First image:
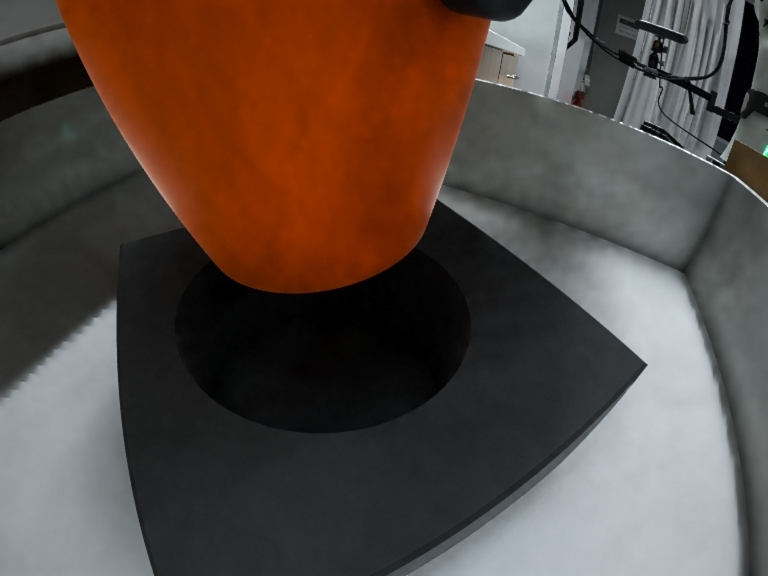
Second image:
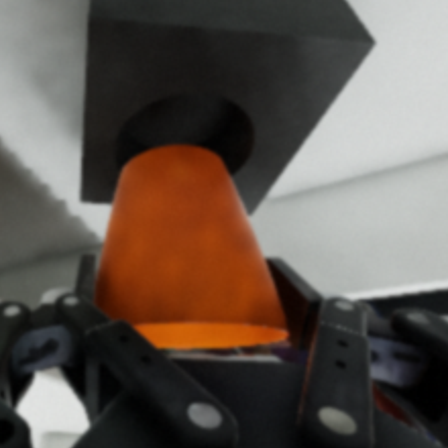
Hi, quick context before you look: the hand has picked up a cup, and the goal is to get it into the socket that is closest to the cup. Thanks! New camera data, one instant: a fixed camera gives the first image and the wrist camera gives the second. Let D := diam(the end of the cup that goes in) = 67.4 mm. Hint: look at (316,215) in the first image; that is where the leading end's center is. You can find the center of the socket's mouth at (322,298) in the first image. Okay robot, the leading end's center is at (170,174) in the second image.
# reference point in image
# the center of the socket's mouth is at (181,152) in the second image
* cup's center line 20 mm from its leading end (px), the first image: (303,135)
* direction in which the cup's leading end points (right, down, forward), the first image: [0.03, 0.70, 0.72]
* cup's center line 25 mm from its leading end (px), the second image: (174,219)
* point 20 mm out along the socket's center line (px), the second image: (184,180)
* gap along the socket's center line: 19 mm
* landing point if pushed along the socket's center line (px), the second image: (168,148)
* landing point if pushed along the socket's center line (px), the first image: (316,279)

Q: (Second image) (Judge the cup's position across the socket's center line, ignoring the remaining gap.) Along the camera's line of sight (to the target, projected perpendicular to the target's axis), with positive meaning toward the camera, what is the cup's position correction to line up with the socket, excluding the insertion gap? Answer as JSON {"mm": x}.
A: {"mm": -4}

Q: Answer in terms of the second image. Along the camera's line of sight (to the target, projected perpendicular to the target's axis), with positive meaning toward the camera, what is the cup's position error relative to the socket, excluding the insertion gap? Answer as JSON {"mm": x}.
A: {"mm": 4}

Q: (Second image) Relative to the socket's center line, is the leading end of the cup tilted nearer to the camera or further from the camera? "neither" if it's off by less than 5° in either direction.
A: nearer

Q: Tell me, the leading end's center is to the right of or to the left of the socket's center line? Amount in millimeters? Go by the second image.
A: left, 6 mm

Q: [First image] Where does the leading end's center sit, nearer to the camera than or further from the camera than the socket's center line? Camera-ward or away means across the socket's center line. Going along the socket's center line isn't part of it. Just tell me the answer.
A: further

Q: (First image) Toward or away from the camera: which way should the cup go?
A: Toward the camera
